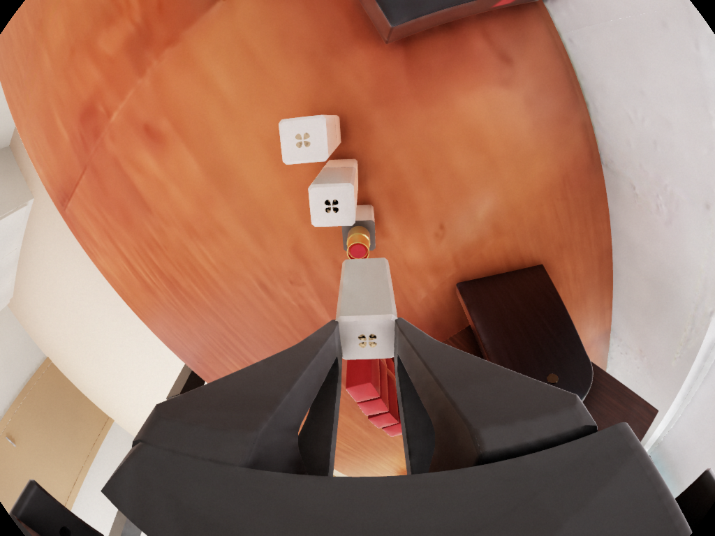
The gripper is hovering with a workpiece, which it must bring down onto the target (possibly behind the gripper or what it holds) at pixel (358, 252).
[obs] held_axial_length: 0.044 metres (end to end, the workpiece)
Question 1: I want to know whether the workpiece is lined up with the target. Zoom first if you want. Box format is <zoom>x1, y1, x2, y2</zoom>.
<zoom>280, 210, 420, 350</zoom>
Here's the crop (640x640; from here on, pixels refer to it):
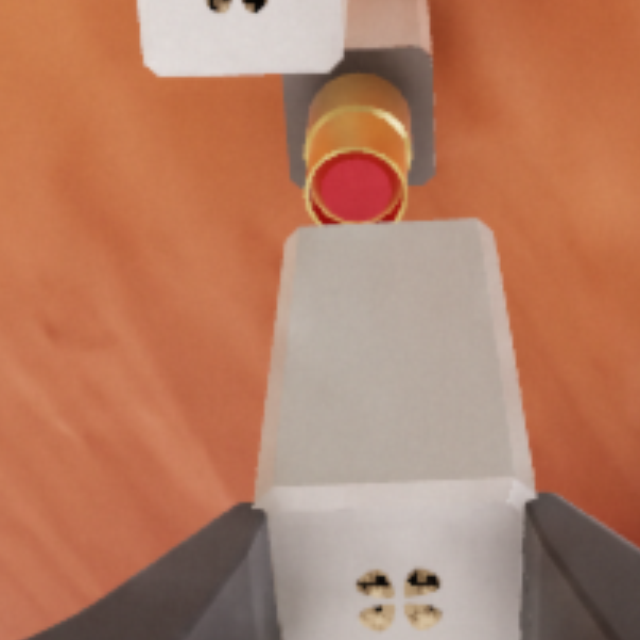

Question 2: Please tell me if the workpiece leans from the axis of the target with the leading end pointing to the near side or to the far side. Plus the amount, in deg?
1° to the far side

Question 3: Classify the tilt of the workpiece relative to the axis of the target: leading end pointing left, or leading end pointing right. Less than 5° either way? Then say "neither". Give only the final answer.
neither

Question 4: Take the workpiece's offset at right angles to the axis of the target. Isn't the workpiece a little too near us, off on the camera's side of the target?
Yes

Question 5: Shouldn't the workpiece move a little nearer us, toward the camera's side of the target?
No

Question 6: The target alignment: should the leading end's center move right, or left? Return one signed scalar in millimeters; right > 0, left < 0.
-4.5

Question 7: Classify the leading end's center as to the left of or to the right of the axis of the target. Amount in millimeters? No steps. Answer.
4.5 mm right

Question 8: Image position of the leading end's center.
(393, 313)

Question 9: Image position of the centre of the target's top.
(355, 194)

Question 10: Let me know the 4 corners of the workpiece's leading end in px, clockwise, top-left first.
(283, 227), (493, 217), (494, 393), (299, 401)

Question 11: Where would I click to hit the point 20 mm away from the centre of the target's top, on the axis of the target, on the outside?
(352, 273)

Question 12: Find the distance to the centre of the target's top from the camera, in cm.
17.1 cm

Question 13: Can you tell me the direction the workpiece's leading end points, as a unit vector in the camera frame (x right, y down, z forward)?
[0.01, -0.48, 0.88]

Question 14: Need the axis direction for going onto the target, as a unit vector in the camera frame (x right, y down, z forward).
[0.02, -0.49, 0.87]

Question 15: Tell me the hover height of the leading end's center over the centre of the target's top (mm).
32.3

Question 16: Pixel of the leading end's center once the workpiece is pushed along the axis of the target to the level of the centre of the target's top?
(391, 178)
